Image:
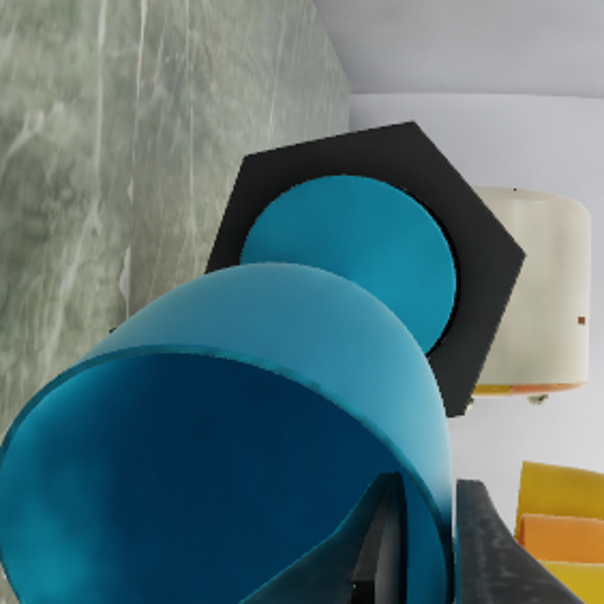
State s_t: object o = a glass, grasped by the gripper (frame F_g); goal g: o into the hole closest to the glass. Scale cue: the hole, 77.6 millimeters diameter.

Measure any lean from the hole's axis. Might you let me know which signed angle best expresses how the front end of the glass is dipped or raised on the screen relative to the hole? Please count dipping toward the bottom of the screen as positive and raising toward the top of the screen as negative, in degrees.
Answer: -16°
